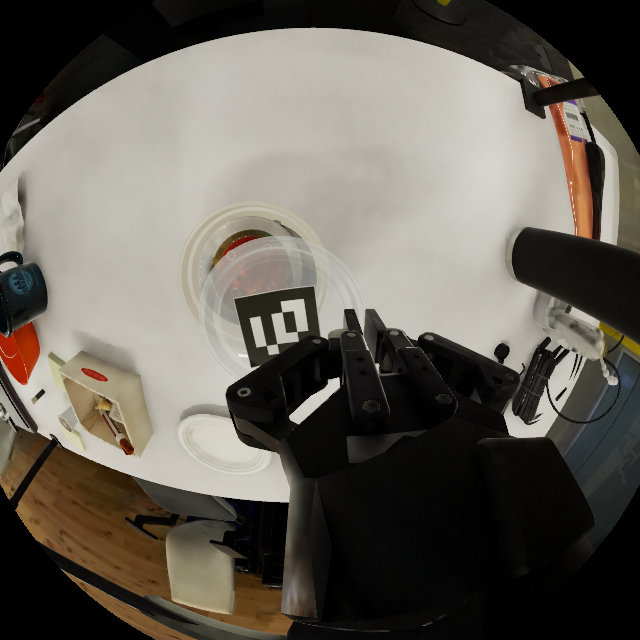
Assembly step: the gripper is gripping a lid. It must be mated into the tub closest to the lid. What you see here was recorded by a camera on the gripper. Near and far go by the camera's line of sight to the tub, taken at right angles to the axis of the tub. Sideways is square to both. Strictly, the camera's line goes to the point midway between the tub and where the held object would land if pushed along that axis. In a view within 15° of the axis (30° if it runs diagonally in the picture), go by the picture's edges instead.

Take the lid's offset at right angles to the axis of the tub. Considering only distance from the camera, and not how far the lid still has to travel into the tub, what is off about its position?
It is too far from the camera

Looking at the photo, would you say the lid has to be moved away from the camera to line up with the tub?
No

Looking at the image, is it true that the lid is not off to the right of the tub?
No
